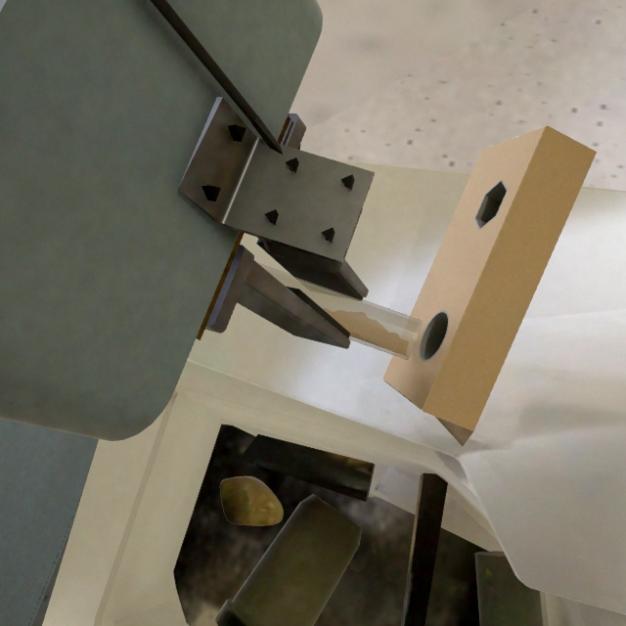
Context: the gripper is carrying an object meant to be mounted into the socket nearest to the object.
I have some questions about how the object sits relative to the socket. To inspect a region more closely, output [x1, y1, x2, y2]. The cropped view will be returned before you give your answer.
[260, 240, 480, 460]
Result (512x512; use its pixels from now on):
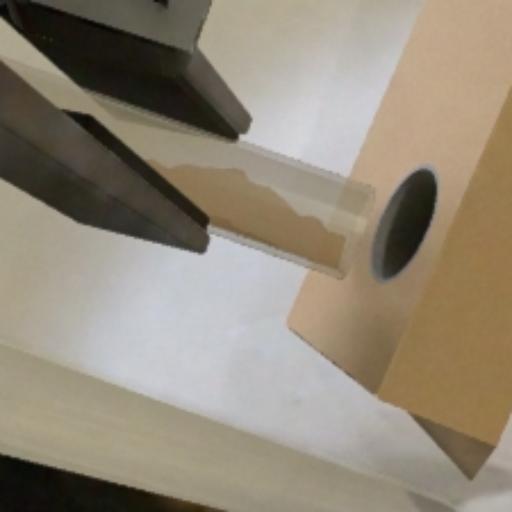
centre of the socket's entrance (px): [403, 223]
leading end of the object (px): [358, 233]
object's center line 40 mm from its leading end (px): [164, 164]
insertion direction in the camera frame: [0.91, 0.38, 0.20]
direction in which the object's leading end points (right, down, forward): [0.94, 0.33, -0.05]
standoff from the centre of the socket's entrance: 4 mm
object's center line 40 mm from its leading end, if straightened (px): [173, 155]
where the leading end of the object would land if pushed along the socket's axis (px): [375, 240]
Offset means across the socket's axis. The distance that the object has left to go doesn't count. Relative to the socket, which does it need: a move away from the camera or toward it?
toward
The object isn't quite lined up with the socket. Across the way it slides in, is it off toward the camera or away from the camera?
away
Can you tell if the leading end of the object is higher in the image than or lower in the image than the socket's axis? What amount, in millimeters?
lower, 5 mm
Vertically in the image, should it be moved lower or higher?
Higher
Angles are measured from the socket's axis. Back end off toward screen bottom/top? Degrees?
Toward screen bottom, 3.5°
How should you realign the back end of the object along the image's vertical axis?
Tilt it up
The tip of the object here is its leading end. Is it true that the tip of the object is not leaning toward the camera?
No
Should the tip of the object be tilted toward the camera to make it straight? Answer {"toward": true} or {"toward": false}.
{"toward": false}
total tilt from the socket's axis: 14.7°
